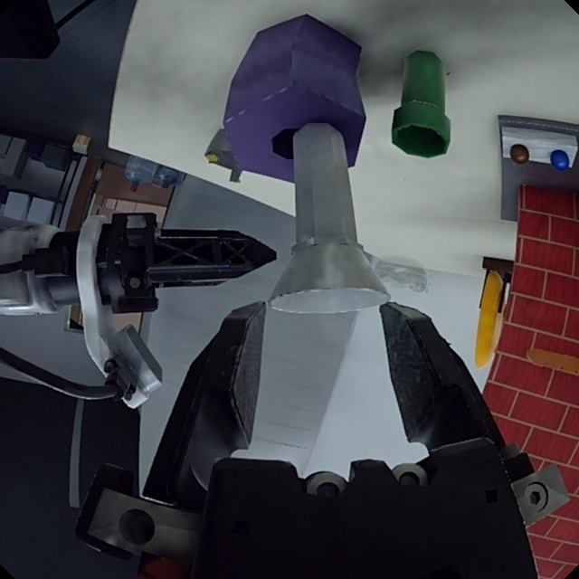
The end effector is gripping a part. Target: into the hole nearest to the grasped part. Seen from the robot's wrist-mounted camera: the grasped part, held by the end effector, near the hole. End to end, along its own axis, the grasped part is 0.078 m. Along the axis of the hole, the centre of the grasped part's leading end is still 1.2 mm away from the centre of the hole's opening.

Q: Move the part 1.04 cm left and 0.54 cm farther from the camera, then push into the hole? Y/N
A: Yes. It's already straight, so go ahead.
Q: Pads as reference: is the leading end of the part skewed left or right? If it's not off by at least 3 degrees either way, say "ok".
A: ok
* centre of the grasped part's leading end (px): (317, 138)
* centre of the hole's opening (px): (295, 144)
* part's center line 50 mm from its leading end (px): (325, 231)
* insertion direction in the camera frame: [-0.01, -0.98, 0.21]
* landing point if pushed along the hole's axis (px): (317, 136)
